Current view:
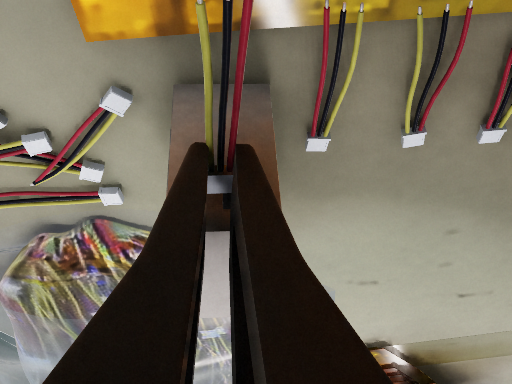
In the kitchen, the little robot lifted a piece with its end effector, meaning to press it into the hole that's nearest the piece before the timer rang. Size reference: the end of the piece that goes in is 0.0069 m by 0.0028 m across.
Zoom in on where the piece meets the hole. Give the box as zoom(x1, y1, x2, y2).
zoom(110, 80, 290, 260)
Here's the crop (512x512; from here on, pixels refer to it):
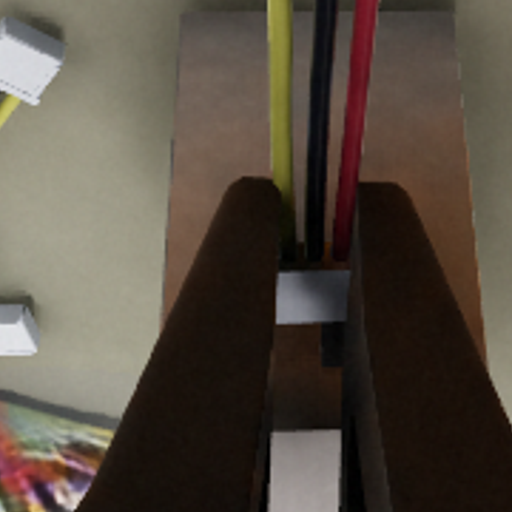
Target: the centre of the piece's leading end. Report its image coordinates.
(310, 310)
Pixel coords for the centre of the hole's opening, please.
(376, 341)
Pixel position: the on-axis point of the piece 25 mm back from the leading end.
(328, 59)
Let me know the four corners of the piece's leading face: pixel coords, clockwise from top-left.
(266, 297), (350, 294), (354, 324), (268, 327)
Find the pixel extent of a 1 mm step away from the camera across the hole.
10.5
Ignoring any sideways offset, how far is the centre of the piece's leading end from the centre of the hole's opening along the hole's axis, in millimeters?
6 mm
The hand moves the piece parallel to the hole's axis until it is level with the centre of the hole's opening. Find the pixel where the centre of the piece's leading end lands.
(311, 356)
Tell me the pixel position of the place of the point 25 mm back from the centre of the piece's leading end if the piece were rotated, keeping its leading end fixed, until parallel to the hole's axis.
(301, 59)
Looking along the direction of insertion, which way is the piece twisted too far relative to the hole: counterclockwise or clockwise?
counterclockwise
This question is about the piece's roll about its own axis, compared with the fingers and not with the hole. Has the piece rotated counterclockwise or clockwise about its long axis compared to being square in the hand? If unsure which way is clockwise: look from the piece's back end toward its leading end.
Counterclockwise
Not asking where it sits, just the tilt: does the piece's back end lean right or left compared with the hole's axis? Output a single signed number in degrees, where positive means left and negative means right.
-4
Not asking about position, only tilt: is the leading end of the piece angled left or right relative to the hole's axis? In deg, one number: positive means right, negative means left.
-4
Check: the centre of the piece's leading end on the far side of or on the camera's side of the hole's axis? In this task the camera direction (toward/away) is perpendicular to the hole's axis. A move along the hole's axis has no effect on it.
Camera's side
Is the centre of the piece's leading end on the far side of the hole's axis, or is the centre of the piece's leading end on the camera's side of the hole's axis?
Camera's side
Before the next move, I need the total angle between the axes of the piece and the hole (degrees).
4°
